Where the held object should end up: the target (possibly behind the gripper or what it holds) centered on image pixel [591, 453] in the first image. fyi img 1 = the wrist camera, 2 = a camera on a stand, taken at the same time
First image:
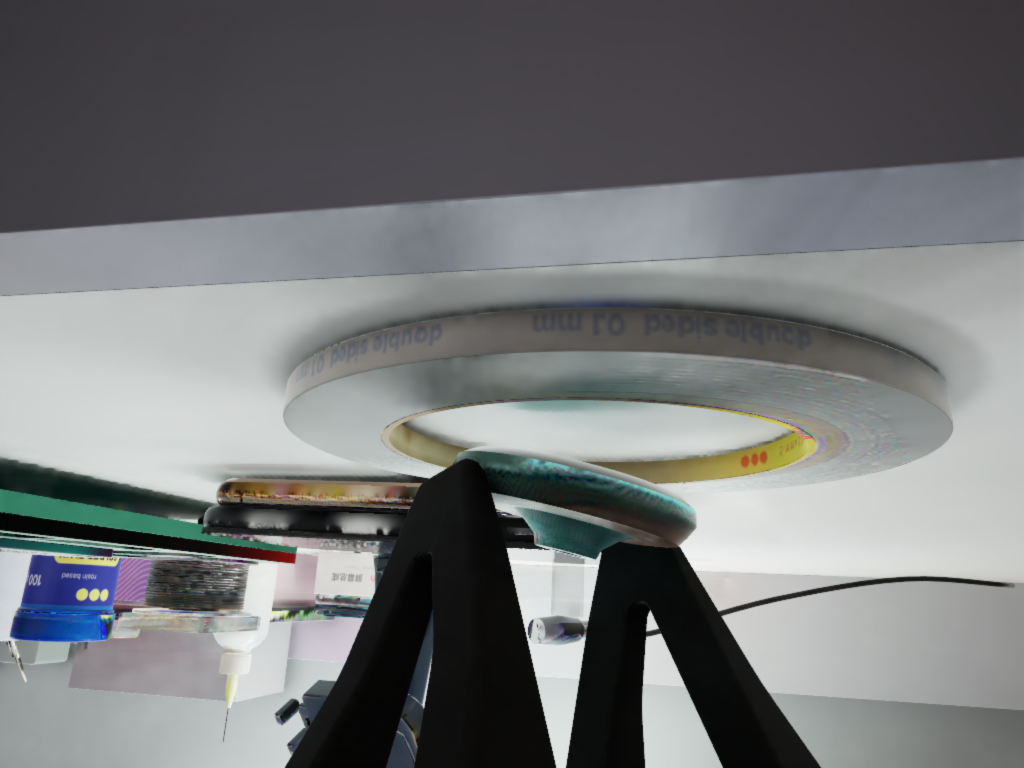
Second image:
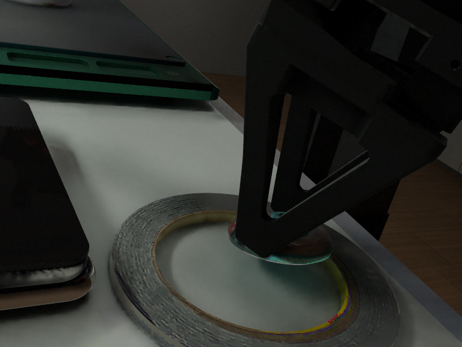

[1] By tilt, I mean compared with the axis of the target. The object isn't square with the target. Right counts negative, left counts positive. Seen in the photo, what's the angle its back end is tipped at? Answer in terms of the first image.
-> 12°
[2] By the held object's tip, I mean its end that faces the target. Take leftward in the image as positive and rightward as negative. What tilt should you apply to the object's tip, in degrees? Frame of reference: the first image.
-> 12°
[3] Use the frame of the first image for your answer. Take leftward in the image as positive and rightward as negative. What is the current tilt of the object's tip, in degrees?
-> -12°
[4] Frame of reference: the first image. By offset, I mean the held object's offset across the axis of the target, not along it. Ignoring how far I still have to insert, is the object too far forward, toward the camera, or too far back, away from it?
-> It's too far forward.
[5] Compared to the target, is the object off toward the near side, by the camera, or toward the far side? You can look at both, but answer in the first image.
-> Toward the near side, 11.7 mm.
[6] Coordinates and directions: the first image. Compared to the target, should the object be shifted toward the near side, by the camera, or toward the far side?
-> Toward the far side, 11.7 mm.
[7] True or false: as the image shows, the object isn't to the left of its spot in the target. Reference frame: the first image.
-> False
